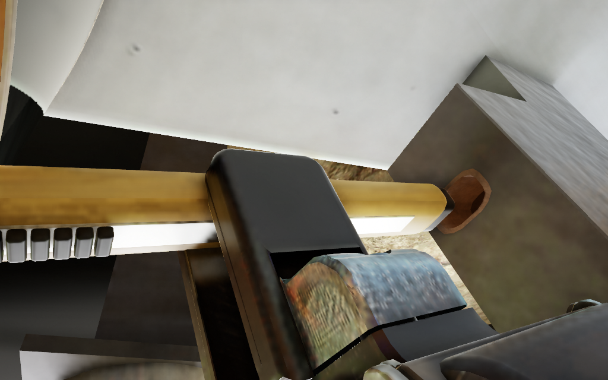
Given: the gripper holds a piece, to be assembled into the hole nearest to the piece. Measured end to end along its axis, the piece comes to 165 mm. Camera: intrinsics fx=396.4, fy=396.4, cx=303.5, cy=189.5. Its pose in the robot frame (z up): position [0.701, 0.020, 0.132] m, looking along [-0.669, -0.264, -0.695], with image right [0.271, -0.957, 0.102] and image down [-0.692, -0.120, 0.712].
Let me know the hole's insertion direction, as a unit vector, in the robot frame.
[-0.16, -0.94, -0.30]

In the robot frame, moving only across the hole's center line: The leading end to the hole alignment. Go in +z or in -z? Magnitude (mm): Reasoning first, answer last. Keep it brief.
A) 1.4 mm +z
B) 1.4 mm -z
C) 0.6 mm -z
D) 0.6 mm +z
Move down in the image ≈ -1.7 mm, along [-0.65, -0.13, 0.75]
Move away from the camera ≈ -4.6 mm, along [-0.74, 0.32, -0.59]
z: -1.7 × 0.75 + -4.6 × -0.59 = 1.4 mm
Answer: A

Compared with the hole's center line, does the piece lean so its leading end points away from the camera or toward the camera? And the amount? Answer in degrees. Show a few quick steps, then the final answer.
If it were straight, the piece would be seen about 37° from end-on
It's seen about 38° from end-on
Its back end leans 38 - 37 = 1° away from the camera, so its leading end points toward the camera
Answer: 1 deg toward

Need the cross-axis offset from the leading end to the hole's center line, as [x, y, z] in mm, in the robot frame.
[4.5, -1.3, 1.5]

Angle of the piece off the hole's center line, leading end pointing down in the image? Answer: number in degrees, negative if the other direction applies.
1

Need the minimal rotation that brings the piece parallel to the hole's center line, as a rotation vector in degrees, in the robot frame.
[1, 0, 0]

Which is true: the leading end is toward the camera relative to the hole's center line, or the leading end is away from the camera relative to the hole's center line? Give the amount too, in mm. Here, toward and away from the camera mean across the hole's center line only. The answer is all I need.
4.6 mm away

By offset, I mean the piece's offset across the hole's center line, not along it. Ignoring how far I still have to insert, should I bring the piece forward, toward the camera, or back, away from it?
I should bring it forward.

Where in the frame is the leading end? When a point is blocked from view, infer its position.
(438, 209)

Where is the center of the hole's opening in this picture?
(458, 202)

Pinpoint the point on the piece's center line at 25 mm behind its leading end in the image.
(369, 210)

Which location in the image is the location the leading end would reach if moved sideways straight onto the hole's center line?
(453, 202)

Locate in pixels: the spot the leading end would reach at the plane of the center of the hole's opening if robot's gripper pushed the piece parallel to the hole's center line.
(443, 209)

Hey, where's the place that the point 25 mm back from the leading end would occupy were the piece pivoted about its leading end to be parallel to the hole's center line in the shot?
(370, 211)
